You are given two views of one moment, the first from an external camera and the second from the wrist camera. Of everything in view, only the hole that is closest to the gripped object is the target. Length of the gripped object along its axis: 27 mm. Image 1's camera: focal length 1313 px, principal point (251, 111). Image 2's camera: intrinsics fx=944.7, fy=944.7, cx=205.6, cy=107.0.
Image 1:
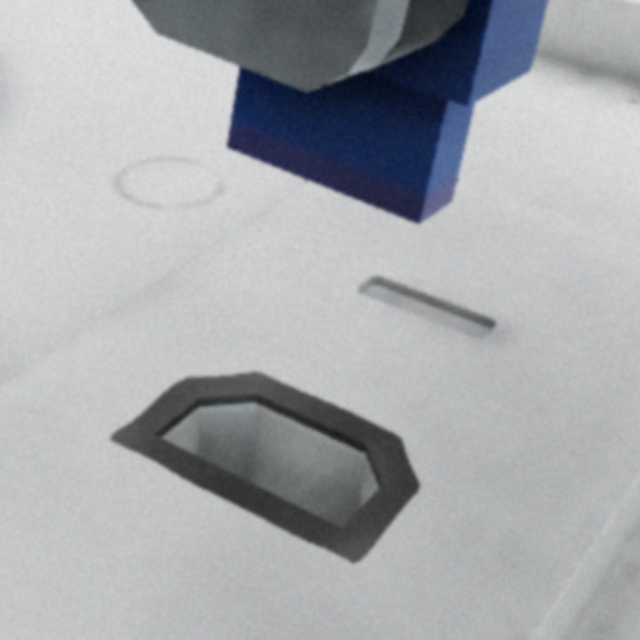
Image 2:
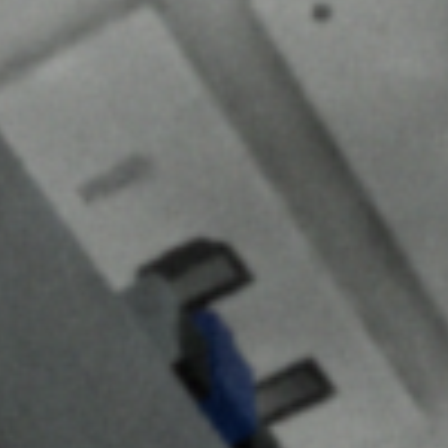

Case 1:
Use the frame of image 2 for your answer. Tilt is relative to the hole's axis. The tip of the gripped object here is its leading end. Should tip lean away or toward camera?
toward
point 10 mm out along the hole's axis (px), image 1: (284, 348)

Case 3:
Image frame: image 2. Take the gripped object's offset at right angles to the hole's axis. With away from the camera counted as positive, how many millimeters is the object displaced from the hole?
-4.3 mm

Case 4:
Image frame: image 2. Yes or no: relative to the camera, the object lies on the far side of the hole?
No
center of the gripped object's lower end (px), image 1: (343, 170)
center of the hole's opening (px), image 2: (188, 279)
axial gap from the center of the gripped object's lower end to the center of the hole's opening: 25.1 mm
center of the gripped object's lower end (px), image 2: (183, 341)
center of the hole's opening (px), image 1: (277, 448)
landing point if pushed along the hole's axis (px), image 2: (186, 262)
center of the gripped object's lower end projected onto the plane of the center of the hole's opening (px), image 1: (321, 434)
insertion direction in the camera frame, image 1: [-0.05, 0.91, 0.41]
